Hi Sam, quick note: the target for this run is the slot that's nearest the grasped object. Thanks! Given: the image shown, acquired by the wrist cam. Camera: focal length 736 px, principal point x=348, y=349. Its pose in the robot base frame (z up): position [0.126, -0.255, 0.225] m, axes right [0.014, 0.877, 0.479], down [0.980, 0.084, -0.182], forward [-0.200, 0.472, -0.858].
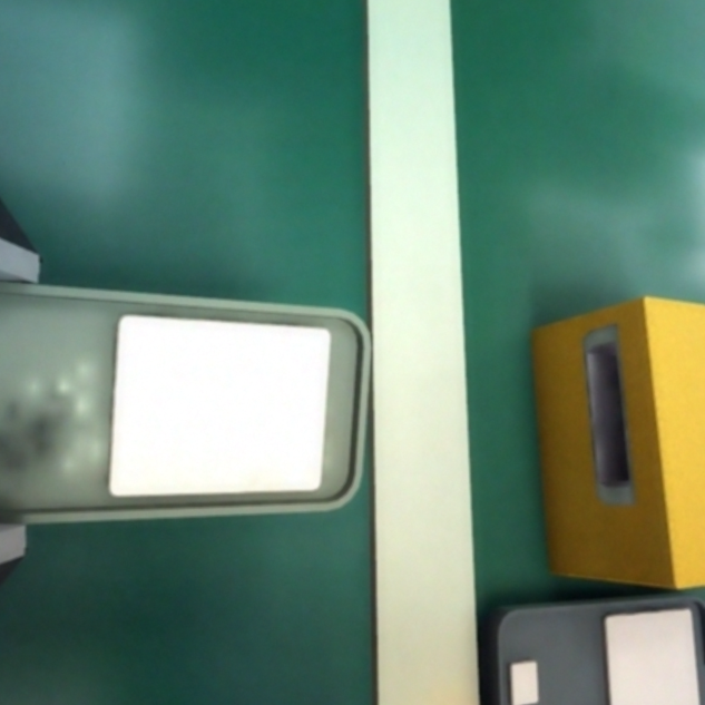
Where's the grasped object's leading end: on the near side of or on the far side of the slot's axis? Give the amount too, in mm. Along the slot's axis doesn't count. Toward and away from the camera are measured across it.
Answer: Near side, 24.5 mm
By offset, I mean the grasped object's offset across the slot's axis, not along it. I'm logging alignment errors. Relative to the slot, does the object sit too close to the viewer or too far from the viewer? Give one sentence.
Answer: It sits too close to the viewer.
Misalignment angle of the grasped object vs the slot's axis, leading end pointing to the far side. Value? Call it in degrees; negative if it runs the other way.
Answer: -4
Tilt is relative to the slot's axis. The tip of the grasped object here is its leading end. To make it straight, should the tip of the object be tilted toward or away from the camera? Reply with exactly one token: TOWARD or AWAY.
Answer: AWAY
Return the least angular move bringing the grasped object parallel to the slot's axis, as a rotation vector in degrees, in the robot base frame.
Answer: [-4, 0, 0]
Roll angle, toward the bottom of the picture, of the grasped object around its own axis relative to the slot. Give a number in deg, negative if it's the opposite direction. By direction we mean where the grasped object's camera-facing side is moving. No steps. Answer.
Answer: +14
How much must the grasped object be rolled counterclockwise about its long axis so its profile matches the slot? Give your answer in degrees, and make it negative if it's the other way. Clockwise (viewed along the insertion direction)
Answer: +14
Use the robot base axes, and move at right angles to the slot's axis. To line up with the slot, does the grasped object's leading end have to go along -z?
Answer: Yes
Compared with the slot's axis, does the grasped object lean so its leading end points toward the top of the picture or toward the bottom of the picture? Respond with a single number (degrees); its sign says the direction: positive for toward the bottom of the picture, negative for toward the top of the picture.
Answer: -1
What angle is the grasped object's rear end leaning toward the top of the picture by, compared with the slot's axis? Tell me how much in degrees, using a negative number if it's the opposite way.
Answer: -1
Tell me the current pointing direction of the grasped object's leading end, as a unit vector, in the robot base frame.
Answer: [-0.02, 1.00, 0.08]
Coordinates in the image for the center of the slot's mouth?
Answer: x=607, y=414
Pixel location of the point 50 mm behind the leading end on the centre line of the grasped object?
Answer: x=160, y=404
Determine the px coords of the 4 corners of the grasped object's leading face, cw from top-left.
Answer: x=353, y=327, x=372, y=328, x=361, y=492, x=343, y=482
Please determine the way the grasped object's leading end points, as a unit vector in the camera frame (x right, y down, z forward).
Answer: [0.91, 0.05, 0.41]
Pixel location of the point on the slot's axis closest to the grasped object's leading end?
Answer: x=315, y=405
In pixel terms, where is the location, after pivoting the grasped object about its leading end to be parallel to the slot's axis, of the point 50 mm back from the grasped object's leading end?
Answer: x=164, y=402
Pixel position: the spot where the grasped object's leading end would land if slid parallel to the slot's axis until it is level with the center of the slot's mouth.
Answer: x=664, y=417
